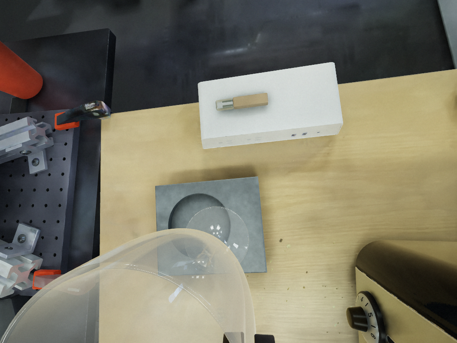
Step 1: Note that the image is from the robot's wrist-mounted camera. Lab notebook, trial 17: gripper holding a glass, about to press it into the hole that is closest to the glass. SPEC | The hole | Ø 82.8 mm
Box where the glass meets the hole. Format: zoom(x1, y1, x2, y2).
zoom(50, 73, 320, 343)
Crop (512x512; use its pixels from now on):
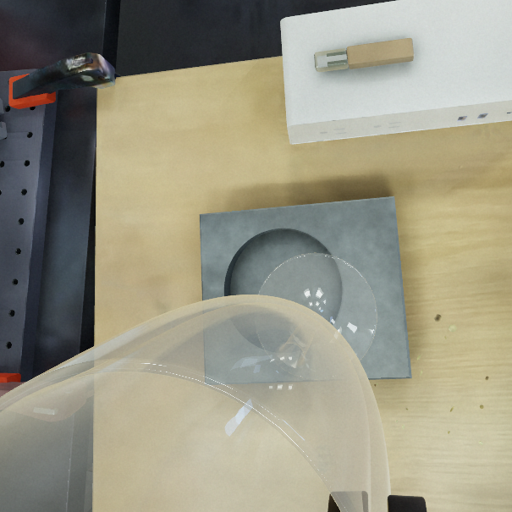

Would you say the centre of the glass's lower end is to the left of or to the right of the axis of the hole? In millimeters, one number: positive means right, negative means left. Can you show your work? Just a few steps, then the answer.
Leading end at (315, 314), hole at (281, 289)
Gap along the axis ≈ 6.5 mm
Pushed straight in, it lands at (317, 313)
Its miss has a component of 35.6 px right
Scale that way ≈ 1.45 px/mm
Offset = 35.6 / 1.45 = 24.6 mm
Answer: +24.6

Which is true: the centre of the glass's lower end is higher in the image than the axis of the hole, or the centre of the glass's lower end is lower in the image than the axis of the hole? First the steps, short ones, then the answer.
Leading end at (315, 314), hole at (281, 289)
Gap along the axis ≈ 6.5 mm
Pushed straight in, it lands at (317, 313)
Its miss has a component of 22.6 px toward the bottom of the picture
Scale that way ≈ 1.53 px/mm
Offset = 22.6 / 1.53 = 14.8 mm
Answer: lower

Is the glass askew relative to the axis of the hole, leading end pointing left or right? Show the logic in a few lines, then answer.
Leading end at (315, 314)
50 mm back along its center line: (302, 336)
If it were straight, that would be at (296, 333)
The difference has a component of 5.6 px right
At about 1.85 px/mm, that's 5.6 / 1.85 = 3.0 mm
Its tail end leans asin(3.0 / 50) = 3° that way, so its leading end points left
Answer: left

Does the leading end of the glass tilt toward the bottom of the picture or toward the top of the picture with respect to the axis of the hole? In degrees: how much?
up, 2°

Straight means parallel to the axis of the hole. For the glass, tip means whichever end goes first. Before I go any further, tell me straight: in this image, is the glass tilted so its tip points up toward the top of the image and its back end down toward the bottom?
Yes
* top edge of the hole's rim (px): (282, 228)
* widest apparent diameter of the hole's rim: 125 px
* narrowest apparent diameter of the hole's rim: 118 px
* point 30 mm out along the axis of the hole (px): (268, 296)
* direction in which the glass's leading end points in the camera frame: [0.08, 0.09, 0.99]
